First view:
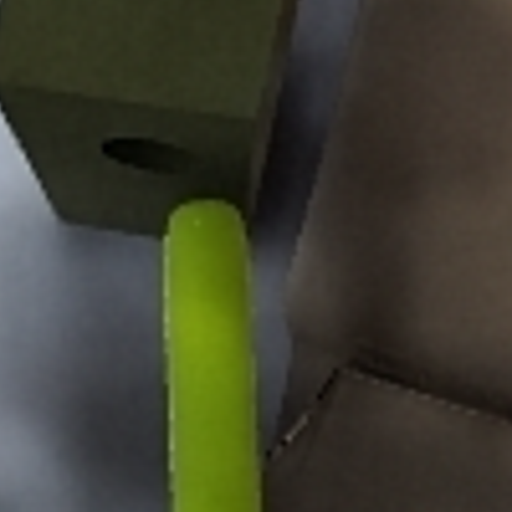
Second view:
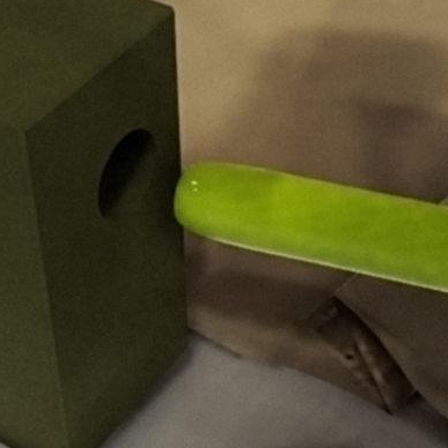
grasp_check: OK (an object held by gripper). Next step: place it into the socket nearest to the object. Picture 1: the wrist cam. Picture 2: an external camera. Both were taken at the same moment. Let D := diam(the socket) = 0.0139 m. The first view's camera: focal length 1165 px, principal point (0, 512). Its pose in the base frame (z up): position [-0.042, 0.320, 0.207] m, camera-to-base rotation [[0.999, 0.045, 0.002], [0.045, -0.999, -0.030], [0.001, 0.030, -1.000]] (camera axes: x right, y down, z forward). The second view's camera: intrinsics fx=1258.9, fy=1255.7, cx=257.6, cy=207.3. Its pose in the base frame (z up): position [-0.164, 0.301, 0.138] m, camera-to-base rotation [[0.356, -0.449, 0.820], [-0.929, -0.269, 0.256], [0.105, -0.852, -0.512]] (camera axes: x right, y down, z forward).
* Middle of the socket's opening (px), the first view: (152, 156)
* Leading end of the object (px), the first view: (203, 206)
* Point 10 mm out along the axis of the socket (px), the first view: (136, 230)
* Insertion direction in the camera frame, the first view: [0.21, -0.98, -0.03]
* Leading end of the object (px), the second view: (180, 192)
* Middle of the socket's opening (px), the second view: (127, 175)
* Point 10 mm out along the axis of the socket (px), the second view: (187, 199)
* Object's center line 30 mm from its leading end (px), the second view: (381, 234)
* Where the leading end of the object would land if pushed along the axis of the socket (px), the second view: (160, 184)
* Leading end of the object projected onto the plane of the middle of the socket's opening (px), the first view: (209, 180)

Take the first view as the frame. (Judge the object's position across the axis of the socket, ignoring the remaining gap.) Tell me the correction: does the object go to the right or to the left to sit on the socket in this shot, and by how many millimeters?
To the left, 8.2 millimeters

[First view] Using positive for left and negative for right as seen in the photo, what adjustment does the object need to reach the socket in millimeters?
+8.2 mm

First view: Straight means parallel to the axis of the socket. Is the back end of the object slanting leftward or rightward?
It slants rightward.

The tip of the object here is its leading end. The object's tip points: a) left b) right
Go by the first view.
a

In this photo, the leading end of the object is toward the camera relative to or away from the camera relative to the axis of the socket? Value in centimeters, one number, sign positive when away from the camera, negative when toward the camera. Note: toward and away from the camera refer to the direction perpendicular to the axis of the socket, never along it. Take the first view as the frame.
0.62

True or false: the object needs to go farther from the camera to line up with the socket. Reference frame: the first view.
False

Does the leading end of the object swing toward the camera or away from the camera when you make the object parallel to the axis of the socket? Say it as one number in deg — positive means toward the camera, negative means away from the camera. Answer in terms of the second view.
-11

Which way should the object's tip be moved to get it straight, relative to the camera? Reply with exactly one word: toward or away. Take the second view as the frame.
away
